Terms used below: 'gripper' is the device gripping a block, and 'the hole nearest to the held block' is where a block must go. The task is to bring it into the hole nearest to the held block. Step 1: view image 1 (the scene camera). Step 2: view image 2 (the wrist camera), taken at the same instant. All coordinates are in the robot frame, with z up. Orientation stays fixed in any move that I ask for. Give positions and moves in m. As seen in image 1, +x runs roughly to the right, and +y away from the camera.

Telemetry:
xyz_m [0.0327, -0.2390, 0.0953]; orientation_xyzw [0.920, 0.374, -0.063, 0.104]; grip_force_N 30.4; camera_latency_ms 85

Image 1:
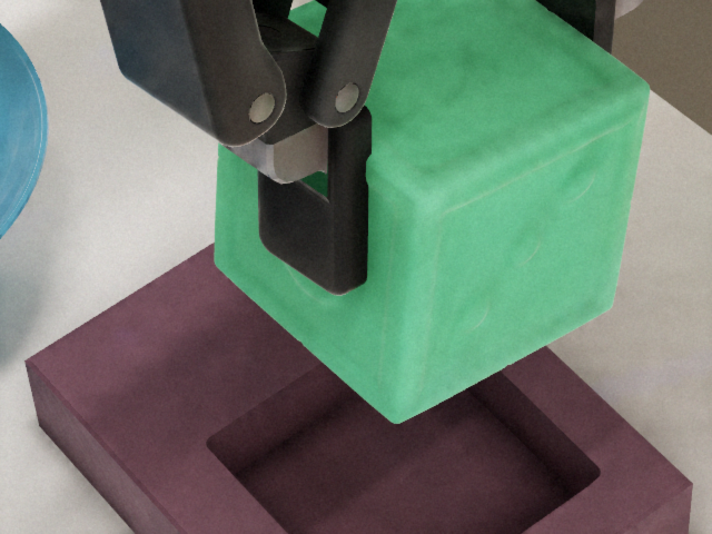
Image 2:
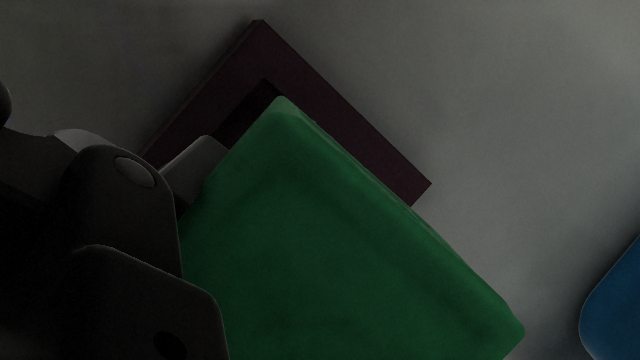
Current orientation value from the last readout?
[0.920, 0.374, -0.063, 0.104]
